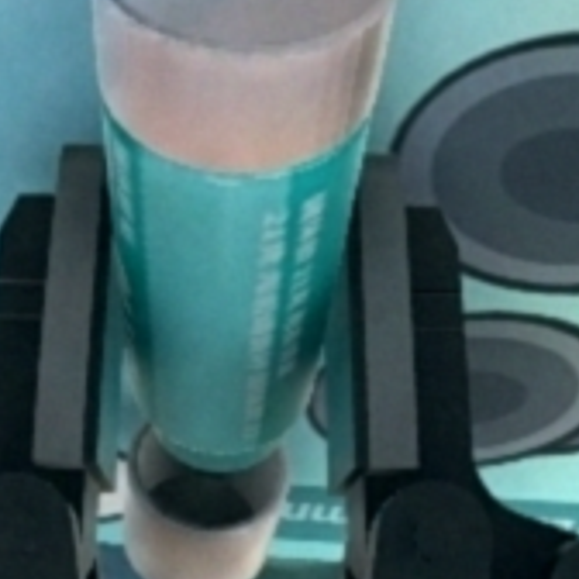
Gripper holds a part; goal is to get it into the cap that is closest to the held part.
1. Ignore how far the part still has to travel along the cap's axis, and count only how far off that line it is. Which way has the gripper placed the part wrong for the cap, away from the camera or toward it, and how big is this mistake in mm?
Away from the camera, 2 mm.
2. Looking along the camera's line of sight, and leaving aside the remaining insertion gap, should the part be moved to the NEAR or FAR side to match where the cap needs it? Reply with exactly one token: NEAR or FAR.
NEAR
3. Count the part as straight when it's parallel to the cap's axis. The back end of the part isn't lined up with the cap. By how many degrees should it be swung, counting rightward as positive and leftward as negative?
+3.9°
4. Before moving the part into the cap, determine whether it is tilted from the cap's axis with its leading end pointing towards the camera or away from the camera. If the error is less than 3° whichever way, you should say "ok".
Away
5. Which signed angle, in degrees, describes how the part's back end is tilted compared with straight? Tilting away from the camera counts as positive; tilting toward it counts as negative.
-7.6°
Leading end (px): (220, 406)
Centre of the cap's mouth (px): (209, 463)
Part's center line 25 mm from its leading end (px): (224, 313)
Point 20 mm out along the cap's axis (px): (224, 388)
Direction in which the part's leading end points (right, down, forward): [-0.08, 0.51, 0.86]
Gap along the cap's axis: 12 mm
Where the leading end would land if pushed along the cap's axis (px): (211, 450)
